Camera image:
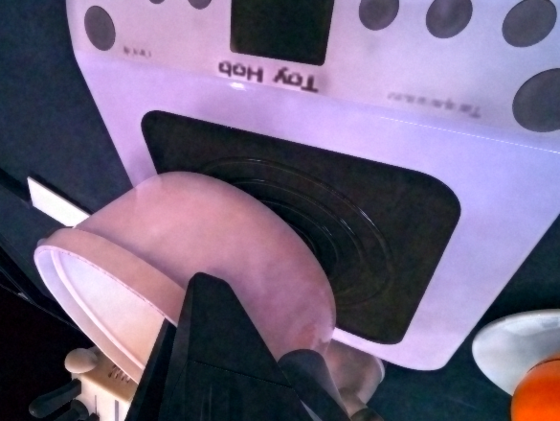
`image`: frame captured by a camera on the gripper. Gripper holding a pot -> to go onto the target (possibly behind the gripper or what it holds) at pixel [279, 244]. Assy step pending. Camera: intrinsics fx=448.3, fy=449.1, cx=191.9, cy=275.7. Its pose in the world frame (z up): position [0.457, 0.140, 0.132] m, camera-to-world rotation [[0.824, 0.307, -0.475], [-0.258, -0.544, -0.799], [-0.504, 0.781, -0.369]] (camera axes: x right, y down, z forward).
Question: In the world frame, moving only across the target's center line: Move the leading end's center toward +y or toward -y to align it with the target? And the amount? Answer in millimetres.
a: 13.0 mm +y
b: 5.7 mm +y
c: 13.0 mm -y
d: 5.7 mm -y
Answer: b
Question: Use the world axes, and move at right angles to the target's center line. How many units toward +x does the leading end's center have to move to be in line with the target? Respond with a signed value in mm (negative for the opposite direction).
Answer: 16.8
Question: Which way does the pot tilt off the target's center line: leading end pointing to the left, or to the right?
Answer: Right
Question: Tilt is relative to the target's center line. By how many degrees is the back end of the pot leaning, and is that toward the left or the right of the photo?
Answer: 7.8°, toward the left.
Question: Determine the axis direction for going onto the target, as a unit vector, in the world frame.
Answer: [0.00, 0.00, -1.00]
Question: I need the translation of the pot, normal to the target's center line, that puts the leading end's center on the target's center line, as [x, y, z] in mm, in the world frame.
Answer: [16.8, 5.7, 0.0]
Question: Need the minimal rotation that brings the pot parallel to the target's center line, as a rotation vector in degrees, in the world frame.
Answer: [6, 6, 0]
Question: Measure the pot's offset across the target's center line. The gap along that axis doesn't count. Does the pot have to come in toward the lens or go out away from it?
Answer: in
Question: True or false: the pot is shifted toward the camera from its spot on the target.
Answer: False
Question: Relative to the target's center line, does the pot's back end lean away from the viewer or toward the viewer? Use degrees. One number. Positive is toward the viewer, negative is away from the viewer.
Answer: 2.8
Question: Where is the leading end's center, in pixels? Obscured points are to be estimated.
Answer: (234, 261)
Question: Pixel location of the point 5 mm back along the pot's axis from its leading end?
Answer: (228, 268)
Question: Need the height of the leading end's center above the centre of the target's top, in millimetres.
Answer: 11.3 mm
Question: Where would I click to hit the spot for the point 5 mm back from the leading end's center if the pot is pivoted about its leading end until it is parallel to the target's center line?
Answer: (229, 269)
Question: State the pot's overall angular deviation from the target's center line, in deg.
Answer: 8.3°
